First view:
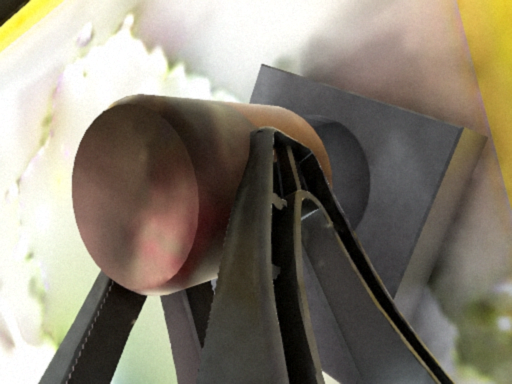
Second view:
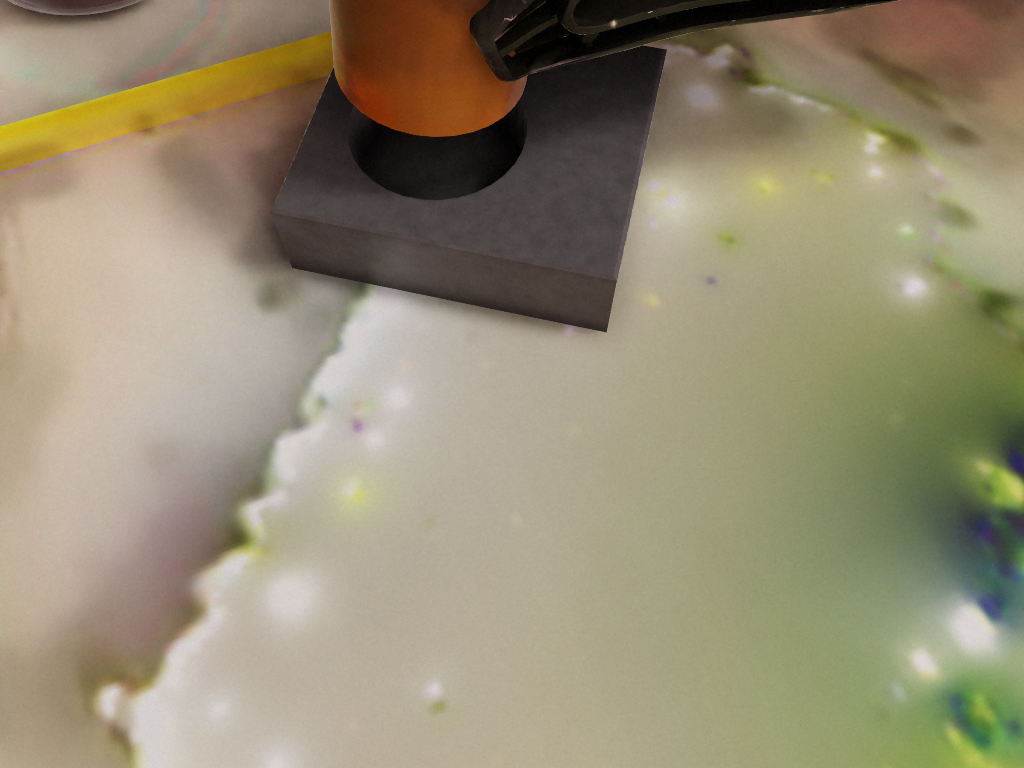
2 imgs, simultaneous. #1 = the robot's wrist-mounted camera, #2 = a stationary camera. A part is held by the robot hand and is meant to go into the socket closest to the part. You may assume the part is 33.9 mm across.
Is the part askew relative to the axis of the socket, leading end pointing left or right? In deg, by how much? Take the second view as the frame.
left, 6°

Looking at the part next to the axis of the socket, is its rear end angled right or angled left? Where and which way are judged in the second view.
right

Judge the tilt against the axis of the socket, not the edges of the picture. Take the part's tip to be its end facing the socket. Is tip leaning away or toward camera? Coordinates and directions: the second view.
toward

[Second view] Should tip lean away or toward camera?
away
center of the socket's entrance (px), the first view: (305, 184)
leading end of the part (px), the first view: (264, 181)
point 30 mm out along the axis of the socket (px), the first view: (227, 178)
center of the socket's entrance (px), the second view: (437, 127)
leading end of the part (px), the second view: (431, 64)
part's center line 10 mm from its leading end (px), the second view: (433, 17)
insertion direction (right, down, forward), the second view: [0.00, 0.44, 0.90]
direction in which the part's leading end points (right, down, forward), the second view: [-0.11, 0.48, 0.87]
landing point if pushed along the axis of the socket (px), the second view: (438, 129)
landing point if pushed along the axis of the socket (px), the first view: (304, 184)

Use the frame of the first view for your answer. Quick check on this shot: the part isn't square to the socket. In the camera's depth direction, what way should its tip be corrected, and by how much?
Toward the camera, 3°
